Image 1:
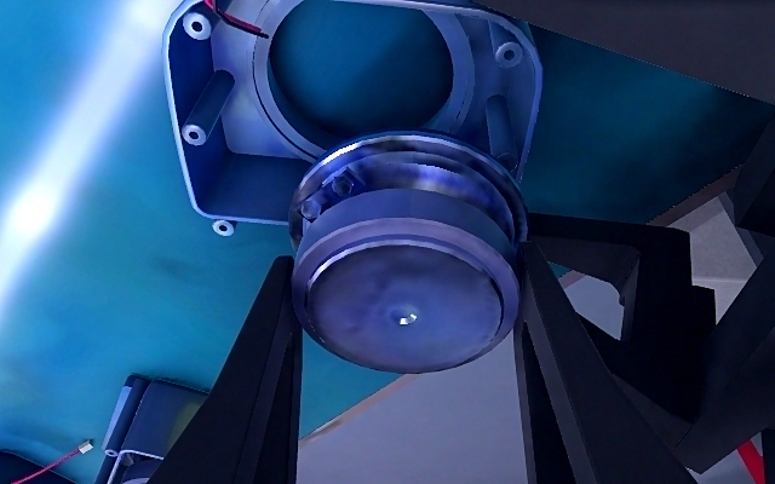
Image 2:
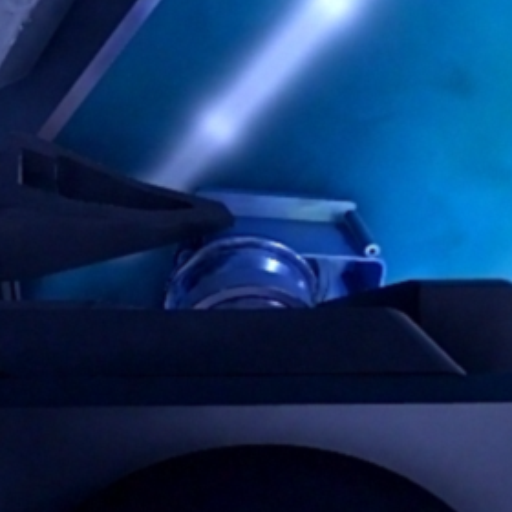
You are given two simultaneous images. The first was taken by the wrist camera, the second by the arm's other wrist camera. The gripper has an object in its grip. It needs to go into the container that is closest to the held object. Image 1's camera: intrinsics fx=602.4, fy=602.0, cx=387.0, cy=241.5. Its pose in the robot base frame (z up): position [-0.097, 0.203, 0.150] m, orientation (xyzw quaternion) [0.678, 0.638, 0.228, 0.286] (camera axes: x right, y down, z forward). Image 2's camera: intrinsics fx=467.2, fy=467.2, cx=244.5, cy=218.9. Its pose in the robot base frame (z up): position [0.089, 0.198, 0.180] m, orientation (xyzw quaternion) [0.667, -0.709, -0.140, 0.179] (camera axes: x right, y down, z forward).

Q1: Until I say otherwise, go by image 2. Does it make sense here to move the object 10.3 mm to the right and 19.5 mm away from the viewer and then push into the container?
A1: Yes. It's already straight, so go ahead.
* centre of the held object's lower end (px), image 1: (408, 227)
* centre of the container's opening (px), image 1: (350, 130)
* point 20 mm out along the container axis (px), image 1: (340, 185)
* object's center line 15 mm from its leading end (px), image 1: (405, 274)
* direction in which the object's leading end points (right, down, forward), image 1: [0.06, -0.68, 0.73]
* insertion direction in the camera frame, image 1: [0.06, -0.68, 0.73]
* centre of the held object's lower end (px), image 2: (242, 300)
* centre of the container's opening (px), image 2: (273, 319)
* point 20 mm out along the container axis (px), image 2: (280, 355)
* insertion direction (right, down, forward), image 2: [-0.07, -0.44, 0.90]
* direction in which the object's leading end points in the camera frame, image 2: [-0.07, -0.44, 0.89]
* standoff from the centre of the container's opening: 11.7 mm
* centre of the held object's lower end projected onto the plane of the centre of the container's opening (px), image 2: (240, 281)
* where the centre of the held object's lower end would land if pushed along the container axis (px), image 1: (409, 194)

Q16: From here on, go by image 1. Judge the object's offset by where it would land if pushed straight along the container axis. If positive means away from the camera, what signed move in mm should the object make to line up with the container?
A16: -16.1 mm

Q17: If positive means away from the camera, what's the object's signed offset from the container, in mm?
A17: +16.1 mm

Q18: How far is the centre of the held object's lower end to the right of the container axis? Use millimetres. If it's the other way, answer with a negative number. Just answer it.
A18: 15.0

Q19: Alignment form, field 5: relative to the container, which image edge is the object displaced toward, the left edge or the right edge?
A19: Right edge

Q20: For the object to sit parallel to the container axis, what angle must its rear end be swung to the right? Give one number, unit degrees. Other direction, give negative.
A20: 0

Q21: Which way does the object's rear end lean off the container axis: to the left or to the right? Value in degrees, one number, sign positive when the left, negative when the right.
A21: 0
